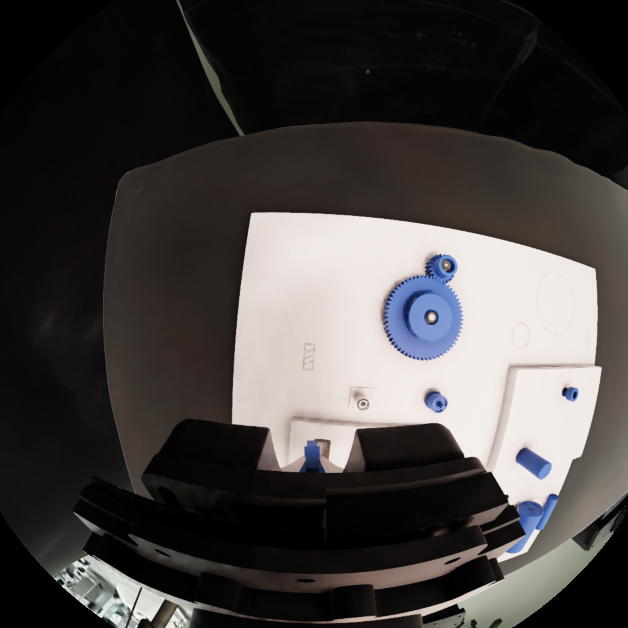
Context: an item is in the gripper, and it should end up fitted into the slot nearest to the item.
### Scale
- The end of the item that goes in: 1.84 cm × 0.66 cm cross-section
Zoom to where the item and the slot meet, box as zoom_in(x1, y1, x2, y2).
zoom_in(270, 390, 370, 490)
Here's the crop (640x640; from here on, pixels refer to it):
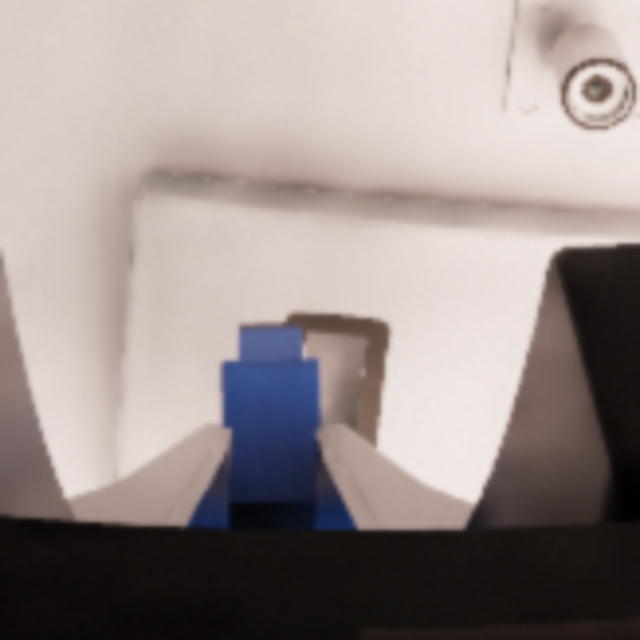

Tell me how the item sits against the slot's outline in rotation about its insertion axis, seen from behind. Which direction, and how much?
Counterclockwise, 6.8 degrees

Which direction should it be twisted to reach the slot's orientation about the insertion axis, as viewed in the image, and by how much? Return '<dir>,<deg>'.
clockwise,6.8

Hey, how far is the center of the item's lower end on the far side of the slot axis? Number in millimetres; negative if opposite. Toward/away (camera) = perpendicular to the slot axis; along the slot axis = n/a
-11.4

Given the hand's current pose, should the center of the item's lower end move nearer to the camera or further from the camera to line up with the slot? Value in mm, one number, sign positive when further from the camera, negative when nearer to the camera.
11.4

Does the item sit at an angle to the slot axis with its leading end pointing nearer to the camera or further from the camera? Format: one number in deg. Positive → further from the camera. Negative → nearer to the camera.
-4.4

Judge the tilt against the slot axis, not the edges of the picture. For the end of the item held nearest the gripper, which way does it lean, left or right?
right

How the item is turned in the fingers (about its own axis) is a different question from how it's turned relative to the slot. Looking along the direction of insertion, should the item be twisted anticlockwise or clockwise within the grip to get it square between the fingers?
clockwise

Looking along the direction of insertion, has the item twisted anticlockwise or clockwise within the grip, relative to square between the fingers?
anticlockwise

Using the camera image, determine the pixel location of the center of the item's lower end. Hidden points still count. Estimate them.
(273, 394)

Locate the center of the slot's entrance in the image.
(328, 403)

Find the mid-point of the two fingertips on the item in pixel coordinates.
(268, 458)

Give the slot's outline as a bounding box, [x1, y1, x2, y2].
[290, 330, 368, 473]

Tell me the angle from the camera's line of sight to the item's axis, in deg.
33.1

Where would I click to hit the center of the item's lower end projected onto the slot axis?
(317, 491)

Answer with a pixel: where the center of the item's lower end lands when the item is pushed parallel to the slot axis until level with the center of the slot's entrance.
(289, 313)
